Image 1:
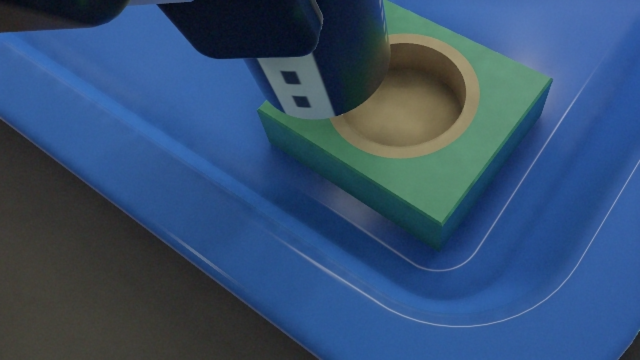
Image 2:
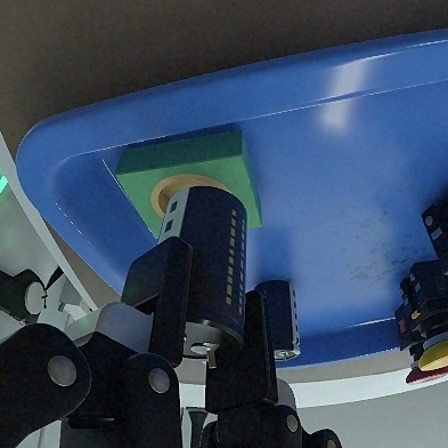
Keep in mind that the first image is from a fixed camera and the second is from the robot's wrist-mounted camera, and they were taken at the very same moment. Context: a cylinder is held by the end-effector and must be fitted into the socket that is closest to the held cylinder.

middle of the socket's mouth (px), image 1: [400, 92]
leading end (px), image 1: [322, 60]
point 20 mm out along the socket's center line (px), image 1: [399, 37]
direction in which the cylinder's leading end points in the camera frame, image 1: [0.20, 0.38, 0.90]
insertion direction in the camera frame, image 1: [0.14, 0.47, 0.87]
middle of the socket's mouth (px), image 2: [192, 204]
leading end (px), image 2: [206, 214]
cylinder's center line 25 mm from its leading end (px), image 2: [199, 268]
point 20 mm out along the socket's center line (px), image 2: [188, 241]
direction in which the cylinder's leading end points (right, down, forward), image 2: [0.06, -0.53, 0.85]
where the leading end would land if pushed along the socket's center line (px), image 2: [209, 180]
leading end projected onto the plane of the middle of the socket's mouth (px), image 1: [332, 107]
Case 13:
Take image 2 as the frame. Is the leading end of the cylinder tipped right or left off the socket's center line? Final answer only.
right
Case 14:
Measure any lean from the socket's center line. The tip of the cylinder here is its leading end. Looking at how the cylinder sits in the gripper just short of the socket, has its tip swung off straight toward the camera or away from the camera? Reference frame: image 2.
Its tip has swung 5.9° away from the camera.
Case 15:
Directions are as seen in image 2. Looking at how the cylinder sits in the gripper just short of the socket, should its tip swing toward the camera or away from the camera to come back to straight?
Its tip should swing 5.9° toward the camera.
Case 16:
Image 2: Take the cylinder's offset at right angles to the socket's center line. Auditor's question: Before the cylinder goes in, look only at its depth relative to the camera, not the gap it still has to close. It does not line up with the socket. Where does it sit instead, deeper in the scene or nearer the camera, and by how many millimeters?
Nearer the camera, 16 mm
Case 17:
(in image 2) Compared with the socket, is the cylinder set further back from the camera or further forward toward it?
Further forward
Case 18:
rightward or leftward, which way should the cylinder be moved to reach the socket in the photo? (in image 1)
rightward
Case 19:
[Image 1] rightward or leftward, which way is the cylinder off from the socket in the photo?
leftward
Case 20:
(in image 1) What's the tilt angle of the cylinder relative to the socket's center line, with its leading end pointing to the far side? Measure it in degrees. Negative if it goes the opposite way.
5.0
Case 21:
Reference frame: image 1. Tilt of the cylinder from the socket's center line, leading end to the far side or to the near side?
far side
